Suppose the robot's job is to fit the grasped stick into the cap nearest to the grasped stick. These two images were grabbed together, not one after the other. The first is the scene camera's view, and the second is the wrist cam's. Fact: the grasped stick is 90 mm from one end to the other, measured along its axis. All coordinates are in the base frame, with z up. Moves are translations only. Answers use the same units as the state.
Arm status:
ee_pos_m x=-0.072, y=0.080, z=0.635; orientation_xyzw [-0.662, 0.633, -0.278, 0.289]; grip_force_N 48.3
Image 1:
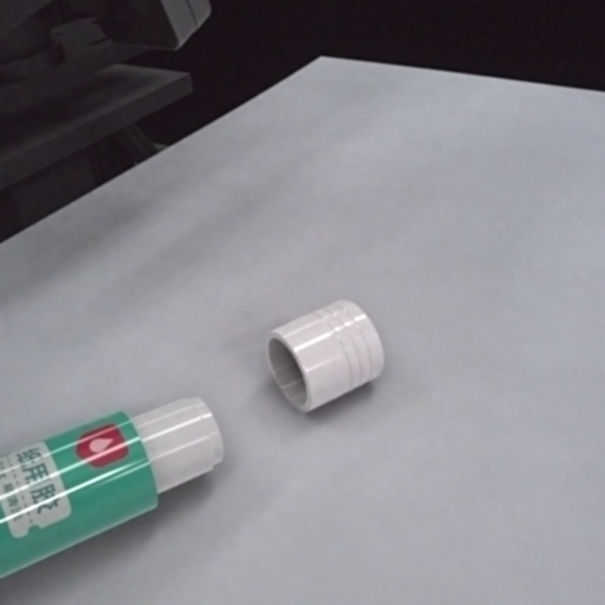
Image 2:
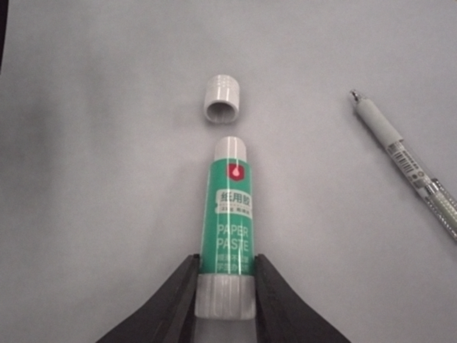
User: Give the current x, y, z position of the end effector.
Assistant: x=-0.072, y=0.080, z=0.635
